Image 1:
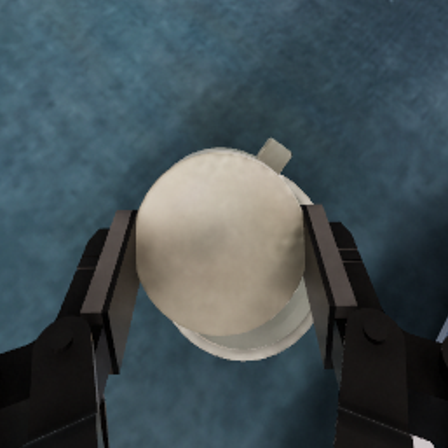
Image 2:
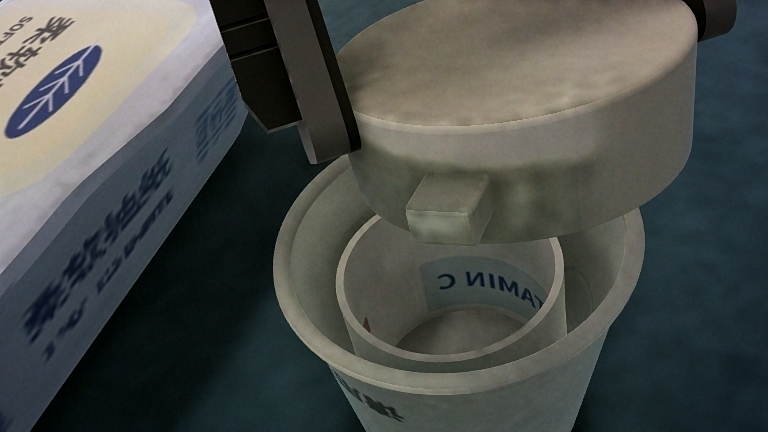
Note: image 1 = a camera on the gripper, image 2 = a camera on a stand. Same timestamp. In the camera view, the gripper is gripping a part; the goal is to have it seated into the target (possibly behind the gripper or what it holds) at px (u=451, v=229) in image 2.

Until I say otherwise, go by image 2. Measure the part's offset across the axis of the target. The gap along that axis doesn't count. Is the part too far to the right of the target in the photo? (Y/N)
Y
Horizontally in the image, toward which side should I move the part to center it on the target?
The left.
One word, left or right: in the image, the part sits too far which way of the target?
right
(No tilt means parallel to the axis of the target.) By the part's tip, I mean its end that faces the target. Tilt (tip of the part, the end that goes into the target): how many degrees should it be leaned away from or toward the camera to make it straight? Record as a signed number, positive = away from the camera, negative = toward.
12°
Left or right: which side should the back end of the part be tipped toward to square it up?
Right
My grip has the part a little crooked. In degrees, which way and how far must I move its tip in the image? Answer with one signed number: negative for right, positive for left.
2°
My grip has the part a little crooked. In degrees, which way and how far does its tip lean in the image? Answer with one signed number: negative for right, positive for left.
-2°
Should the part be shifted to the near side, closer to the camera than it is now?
No
